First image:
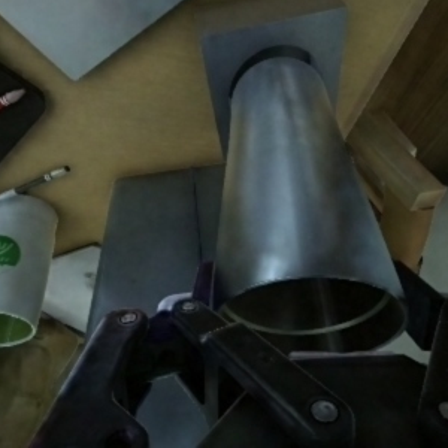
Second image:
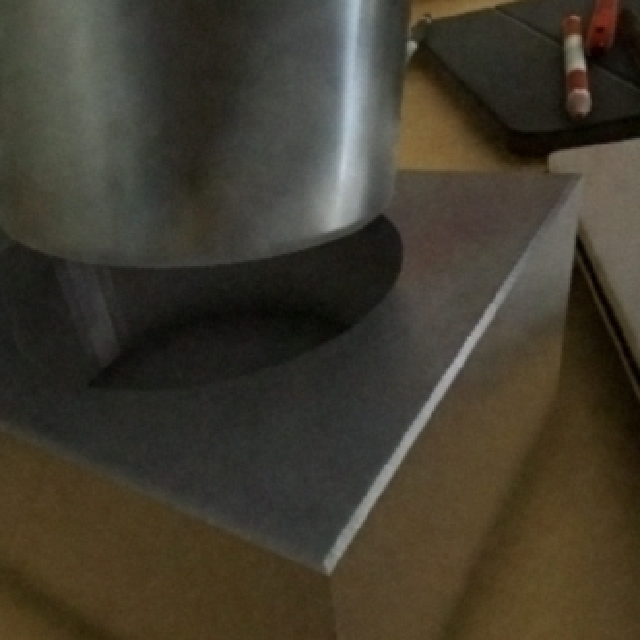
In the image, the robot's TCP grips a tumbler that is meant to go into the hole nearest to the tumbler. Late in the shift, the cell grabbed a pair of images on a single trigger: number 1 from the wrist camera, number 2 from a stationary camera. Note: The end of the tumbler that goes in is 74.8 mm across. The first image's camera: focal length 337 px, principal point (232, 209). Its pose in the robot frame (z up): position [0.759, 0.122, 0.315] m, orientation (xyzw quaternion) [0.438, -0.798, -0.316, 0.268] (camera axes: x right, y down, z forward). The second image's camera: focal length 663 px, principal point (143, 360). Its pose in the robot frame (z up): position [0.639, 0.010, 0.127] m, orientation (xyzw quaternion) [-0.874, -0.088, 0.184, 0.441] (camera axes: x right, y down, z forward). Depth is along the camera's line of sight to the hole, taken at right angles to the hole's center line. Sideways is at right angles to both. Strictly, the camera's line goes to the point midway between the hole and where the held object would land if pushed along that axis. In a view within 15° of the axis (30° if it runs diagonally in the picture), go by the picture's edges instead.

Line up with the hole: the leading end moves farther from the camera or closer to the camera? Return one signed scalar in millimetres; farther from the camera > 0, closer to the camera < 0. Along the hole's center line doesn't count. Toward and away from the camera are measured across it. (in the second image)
-1

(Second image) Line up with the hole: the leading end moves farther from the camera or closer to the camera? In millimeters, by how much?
1 mm closer

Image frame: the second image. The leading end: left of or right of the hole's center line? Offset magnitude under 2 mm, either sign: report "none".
none

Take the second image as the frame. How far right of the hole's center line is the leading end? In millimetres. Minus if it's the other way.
+2

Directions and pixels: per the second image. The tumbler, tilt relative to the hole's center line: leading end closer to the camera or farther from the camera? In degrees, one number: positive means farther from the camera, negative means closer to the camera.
-5

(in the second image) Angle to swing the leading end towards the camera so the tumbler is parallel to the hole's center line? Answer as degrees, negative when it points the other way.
-5

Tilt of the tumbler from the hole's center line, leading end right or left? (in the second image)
Left

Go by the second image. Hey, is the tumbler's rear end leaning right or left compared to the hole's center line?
Right

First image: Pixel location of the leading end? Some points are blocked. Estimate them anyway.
(278, 103)

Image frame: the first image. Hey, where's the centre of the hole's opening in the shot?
(276, 94)

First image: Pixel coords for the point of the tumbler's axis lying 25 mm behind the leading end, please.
(280, 119)

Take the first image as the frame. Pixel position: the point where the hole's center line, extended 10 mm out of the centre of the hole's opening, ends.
(279, 100)

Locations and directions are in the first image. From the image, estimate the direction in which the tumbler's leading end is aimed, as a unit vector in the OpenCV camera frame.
[0.03, -0.71, 0.70]

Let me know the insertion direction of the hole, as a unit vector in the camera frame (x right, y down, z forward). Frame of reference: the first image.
[-0.15, -0.74, 0.66]

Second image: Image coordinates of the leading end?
(189, 201)

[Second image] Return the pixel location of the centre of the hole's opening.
(197, 269)

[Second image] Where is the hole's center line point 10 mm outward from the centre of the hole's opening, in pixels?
(187, 225)

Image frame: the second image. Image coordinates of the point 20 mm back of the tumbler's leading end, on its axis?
(185, 92)

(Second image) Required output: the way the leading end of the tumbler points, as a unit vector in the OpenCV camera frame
[0.08, 0.87, 0.48]

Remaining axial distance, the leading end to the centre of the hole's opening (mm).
14 mm

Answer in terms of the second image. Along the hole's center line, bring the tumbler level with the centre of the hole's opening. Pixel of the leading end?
(204, 265)

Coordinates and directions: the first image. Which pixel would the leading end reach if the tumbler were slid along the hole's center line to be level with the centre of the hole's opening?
(274, 94)

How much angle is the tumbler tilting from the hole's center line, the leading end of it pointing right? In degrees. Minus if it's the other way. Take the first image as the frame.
+8
